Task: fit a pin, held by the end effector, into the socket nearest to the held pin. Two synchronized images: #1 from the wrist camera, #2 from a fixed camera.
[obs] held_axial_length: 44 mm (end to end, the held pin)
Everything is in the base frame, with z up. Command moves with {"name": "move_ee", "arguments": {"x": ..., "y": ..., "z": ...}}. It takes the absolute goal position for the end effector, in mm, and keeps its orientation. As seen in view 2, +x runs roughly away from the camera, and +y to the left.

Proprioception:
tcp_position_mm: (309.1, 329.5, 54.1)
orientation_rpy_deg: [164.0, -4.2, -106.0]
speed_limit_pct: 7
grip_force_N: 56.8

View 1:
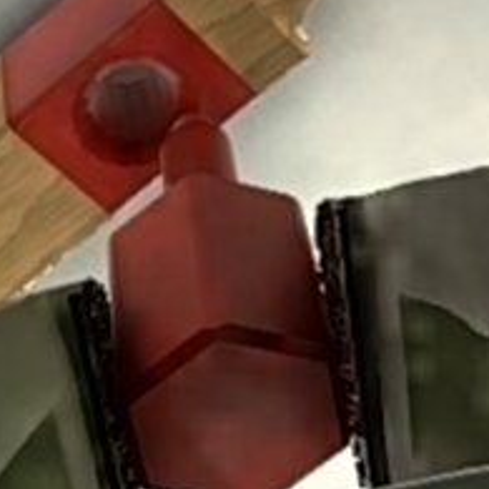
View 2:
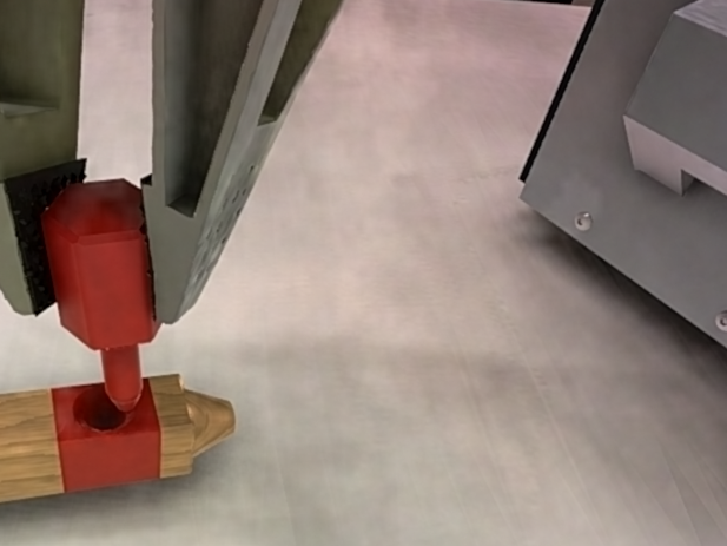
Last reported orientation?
[164.0, -4.2, -106.0]
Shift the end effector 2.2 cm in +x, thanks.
{"name": "move_ee", "arguments": {"x": 331.1, "y": 329.5, "z": 54.1}}
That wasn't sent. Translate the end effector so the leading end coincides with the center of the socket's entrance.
{"name": "move_ee", "arguments": {"x": 311.5, "y": 334.1, "z": 50.8}}
